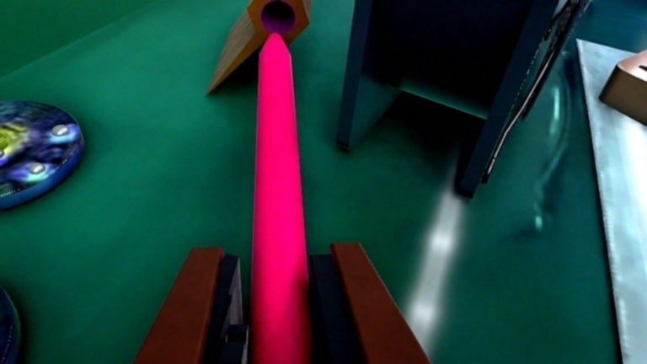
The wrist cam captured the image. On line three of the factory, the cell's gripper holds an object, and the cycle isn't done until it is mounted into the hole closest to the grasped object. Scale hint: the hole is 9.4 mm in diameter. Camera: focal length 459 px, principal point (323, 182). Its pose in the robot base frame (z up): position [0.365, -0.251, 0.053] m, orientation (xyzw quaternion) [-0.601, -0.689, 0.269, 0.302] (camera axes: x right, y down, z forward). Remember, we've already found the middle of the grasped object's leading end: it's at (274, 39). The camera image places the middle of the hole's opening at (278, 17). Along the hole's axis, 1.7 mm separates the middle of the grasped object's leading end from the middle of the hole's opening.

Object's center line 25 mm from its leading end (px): (275, 84)
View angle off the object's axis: 24°
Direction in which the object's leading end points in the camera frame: [-0.09, -0.66, 0.75]
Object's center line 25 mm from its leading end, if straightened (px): (265, 86)
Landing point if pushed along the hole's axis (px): (275, 37)

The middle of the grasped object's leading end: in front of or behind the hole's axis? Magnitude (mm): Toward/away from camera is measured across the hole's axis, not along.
Behind, 5.8 mm

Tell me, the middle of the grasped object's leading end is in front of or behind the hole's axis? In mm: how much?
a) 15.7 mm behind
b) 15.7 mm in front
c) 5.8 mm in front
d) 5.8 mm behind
d

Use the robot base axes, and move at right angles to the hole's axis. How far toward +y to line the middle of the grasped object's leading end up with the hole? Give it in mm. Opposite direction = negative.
0.7

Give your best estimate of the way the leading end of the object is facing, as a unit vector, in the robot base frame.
[-0.98, -0.18, -0.03]

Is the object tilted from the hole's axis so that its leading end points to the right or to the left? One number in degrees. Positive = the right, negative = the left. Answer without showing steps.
-5

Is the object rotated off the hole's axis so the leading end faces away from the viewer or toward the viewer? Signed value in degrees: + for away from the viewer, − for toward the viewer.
3

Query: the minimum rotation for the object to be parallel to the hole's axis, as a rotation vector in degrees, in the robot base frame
[0, 2, -6]
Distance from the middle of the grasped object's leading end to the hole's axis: 5.8 mm
